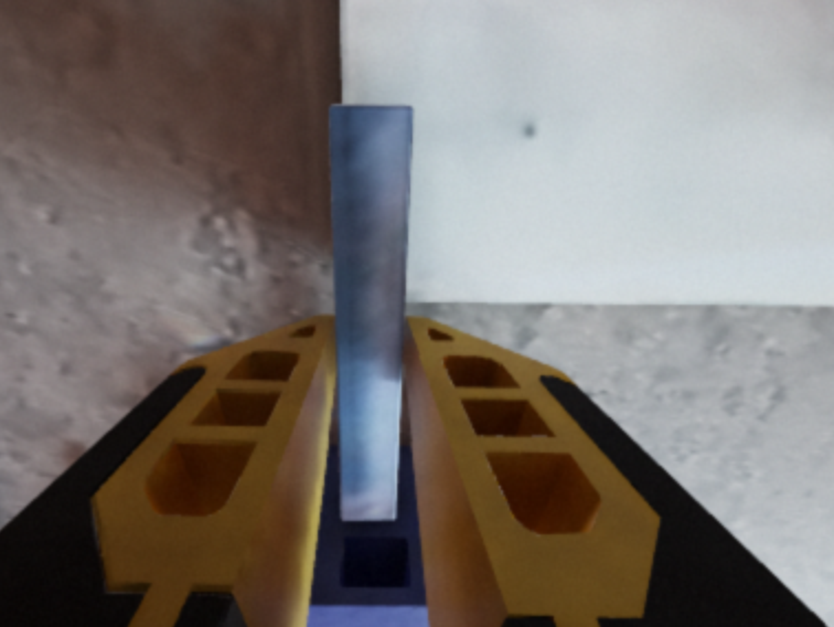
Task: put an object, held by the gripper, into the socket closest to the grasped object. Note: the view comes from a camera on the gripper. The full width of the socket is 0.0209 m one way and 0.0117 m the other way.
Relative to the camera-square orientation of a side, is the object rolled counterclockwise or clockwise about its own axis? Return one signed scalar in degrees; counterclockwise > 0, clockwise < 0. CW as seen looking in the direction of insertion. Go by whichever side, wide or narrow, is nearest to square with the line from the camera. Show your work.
Across its leading end, its midline runs from (341, 507) to (395, 506)
Square to the camera, that would run from (341, 506) to (395, 507)
So it's rolled about 1° counterclockwise
Answer: 1
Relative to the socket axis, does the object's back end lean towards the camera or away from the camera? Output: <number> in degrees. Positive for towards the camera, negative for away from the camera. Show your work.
If it were straight, the object would be seen about 30° from end-on
It's seen about 31° from end-on
Its back end leans 31 - 30 = 1° away from the camera, so its leading end points towards the camera
Answer: -1
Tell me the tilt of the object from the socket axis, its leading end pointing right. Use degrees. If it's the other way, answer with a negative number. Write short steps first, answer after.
Leading end at (368, 506)
50 mm back along its center line: (369, 381)
If it were straight, that would be at (367, 382)
The difference has a component of 1.1 px right
At about 3.69 px/mm, that's 1.1 / 3.69 = 0.3 mm
Its back end leans asin(0.3 / 50) = 0° that way
Answer: 0
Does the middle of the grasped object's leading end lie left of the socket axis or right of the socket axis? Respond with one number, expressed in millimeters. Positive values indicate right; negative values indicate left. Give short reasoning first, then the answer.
Leading end at (368, 506), socket at (375, 561)
Gap along the axis ≈ 11.0 mm
Pushed straight in, it lands at (368, 529)
Its miss has a component of 6.9 px left
Scale that way ≈ 3.16 px/mm
Offset = 6.9 / 3.16 = 2.2 mm
Answer: -2.2
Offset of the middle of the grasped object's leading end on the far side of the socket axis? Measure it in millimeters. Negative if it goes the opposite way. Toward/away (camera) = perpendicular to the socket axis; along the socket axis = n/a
7.9
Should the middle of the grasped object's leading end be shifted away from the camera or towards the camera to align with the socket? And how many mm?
Towards, 7.9 mm
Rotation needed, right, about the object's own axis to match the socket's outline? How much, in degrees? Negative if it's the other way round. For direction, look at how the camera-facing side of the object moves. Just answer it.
-1
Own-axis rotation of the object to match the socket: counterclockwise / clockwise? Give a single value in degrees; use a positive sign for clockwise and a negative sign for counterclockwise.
1
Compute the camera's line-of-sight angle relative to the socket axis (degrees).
26°
